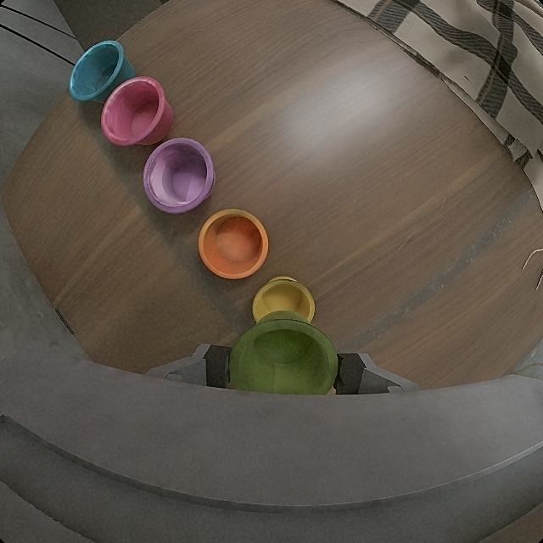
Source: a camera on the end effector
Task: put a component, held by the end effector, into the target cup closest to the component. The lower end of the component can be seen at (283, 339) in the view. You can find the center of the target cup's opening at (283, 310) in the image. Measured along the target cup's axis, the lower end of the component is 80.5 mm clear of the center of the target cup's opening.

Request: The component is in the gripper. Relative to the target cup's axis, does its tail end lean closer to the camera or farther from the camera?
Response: closer
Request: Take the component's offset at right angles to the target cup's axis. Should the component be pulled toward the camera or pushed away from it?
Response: pushed
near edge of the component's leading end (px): (282, 309)
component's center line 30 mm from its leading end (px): (283, 363)
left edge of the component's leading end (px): (252, 339)
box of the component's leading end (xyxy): [252, 309, 314, 366]
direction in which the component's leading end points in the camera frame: [0.04, -0.15, 0.99]
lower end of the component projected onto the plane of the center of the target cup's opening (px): (282, 294)
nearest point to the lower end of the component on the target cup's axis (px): (285, 360)
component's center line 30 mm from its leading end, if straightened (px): (284, 368)
